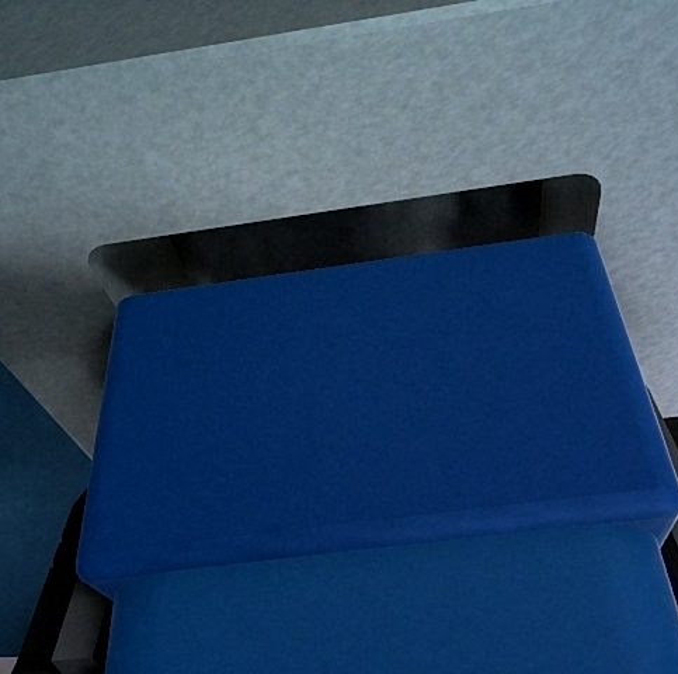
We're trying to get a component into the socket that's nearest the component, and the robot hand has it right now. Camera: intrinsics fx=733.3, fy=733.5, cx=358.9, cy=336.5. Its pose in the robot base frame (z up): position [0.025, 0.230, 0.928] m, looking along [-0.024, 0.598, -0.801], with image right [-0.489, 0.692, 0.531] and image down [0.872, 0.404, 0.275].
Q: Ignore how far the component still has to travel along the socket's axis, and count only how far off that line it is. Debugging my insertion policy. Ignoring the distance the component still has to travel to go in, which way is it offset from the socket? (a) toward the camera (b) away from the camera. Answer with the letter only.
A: b

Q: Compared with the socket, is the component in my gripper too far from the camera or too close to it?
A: It's too far from the camera.

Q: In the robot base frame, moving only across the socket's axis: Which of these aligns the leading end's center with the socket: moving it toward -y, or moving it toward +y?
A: -y

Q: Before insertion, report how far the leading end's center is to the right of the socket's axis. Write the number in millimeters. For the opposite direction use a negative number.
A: 1.0

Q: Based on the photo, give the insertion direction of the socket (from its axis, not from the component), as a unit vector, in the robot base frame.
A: [-0.67, 0.00, -0.74]

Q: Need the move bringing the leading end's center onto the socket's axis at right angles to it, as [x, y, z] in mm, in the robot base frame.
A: [-1.6, -4.0, 1.4]

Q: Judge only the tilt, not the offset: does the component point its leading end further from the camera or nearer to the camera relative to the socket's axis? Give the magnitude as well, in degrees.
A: Nearer, 2°

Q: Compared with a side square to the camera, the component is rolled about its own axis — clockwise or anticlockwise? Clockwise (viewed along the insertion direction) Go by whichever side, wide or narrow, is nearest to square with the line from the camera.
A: Anticlockwise

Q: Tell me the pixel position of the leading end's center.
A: [377, 389]

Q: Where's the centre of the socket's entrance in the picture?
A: [369, 362]

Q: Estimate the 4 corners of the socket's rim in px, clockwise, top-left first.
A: [78, 248], [604, 169], [561, 437], [225, 479]

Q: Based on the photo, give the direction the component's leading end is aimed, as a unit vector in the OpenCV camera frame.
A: [-0.06, -0.81, 0.58]

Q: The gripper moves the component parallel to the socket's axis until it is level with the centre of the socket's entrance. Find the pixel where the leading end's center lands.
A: [376, 377]

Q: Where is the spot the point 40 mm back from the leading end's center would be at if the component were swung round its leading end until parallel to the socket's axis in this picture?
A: [401, 639]
